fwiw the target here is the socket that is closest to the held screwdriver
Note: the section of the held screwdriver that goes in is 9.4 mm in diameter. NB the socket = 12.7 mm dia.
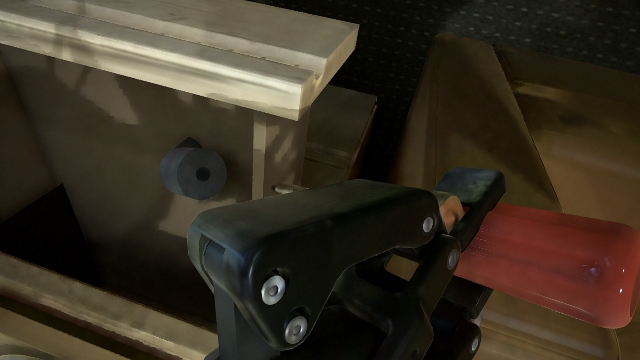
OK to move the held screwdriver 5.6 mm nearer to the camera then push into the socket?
Not yet. Swing the held screwdriver's rear end 3° toward the top of the picture, pivoting on its leading end. Then make that move, and guide it straight in.
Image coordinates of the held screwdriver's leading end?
(271, 186)
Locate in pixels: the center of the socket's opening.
(203, 174)
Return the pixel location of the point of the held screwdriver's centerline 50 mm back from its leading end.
(321, 199)
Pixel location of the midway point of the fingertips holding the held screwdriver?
(485, 209)
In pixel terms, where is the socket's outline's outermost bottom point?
(201, 181)
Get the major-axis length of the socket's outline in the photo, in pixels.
15 px
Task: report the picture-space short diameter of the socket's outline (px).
14 px
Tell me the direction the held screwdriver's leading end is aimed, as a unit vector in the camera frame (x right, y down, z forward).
[-0.66, -0.13, 0.74]
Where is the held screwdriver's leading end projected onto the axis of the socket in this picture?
(265, 184)
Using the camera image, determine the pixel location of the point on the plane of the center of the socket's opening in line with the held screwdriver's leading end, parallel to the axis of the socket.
(209, 176)
